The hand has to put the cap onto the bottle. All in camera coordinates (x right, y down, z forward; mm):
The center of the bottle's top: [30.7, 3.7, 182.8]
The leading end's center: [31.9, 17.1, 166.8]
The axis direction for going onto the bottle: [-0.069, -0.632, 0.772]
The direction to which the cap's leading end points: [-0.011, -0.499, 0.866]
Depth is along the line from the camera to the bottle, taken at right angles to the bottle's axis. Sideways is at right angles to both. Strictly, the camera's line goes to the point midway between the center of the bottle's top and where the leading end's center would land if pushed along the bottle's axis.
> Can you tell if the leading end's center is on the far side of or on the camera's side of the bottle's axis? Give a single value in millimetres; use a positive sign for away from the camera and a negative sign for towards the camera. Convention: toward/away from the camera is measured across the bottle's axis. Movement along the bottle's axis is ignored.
0

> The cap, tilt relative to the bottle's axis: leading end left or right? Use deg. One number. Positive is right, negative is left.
0

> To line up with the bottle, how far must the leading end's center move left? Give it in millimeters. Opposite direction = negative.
0

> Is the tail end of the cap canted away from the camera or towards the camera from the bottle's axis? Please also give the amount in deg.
towards, 10°
